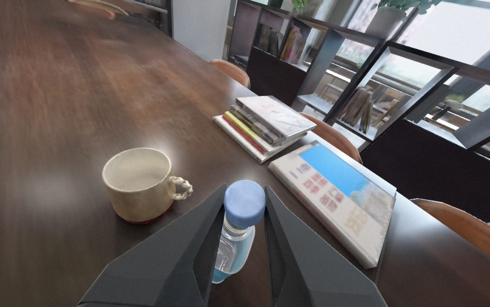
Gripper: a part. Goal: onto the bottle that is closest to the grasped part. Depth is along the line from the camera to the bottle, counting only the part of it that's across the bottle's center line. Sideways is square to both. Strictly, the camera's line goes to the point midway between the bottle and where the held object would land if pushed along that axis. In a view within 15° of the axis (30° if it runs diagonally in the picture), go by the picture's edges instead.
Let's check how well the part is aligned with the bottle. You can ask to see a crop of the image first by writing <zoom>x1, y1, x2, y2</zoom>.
<zoom>200, 160, 300, 260</zoom>
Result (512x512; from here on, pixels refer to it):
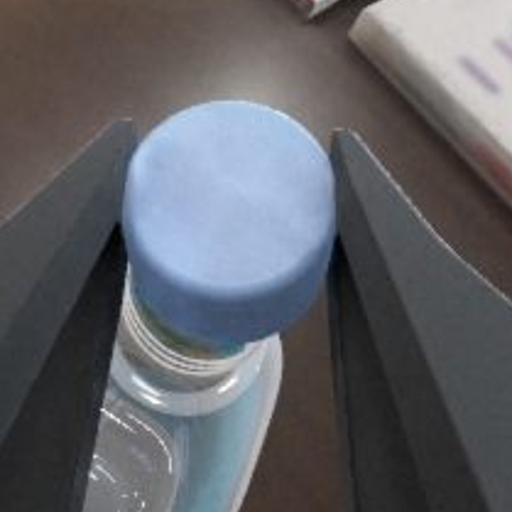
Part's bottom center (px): (229, 239)
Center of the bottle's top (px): (206, 273)
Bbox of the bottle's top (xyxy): [125, 199, 283, 361]
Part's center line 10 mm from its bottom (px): (229, 207)
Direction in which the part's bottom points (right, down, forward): [-0.01, 0.71, 0.70]
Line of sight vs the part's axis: 25°
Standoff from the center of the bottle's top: 13.2 mm
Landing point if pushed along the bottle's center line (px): (206, 277)
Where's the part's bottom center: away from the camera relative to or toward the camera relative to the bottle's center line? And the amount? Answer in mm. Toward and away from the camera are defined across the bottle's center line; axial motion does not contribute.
0.5 mm toward
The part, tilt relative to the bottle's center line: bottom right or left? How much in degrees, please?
13° right
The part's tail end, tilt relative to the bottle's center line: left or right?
Left
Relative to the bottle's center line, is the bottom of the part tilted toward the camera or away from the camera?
Away
